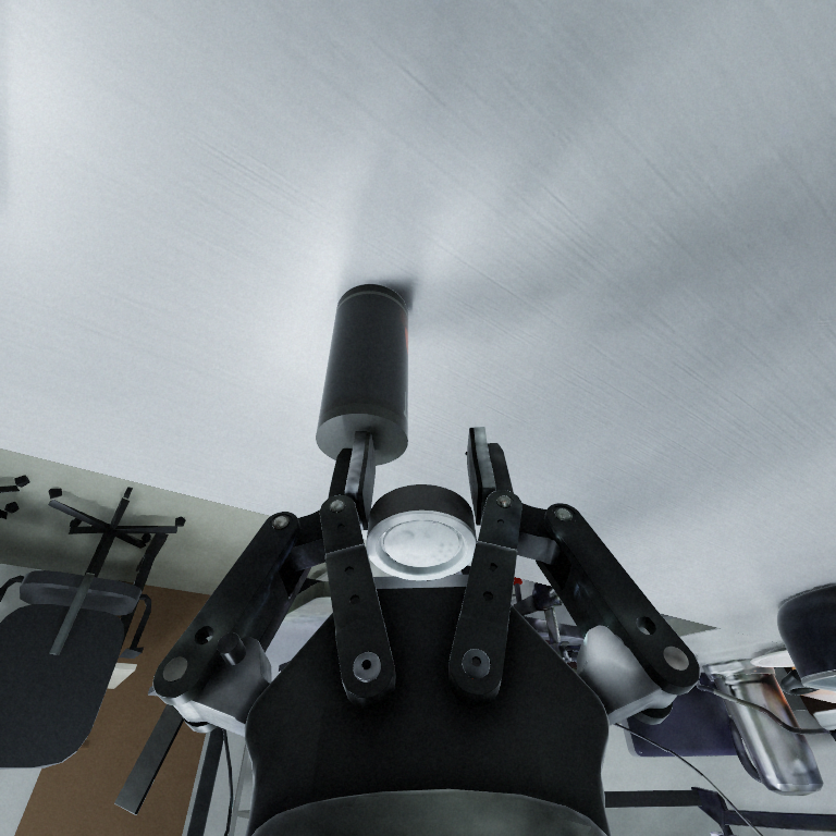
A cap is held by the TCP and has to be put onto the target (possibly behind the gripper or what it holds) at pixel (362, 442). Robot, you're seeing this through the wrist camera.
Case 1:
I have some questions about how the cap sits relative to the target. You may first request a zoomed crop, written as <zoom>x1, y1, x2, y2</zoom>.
<zoom>230, 290, 620, 680</zoom>
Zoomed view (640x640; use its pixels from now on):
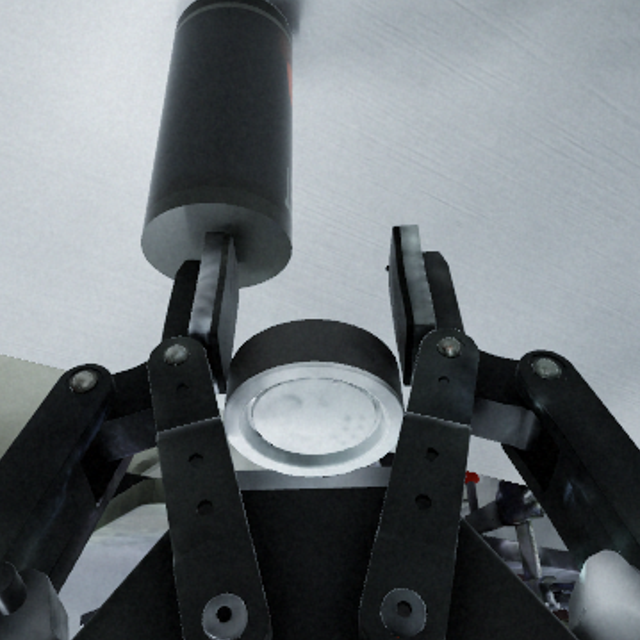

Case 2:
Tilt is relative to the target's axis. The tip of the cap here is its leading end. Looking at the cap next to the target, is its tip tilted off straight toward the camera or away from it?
Its tip is tilted off away from the camera.

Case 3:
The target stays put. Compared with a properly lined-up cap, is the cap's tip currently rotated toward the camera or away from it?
The tip is rotated 14° away from the camera.
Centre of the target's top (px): (217, 250)
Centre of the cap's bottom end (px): (313, 379)
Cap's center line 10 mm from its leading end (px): (314, 414)
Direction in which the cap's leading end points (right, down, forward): [0.00, -0.60, 0.80]
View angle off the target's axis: 55 degrees
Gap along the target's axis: 37.5 mm
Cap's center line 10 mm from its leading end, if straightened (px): (314, 420)
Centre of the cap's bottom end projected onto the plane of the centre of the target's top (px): (311, 249)
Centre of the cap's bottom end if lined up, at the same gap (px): (206, 380)
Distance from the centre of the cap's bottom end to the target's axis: 25.3 mm
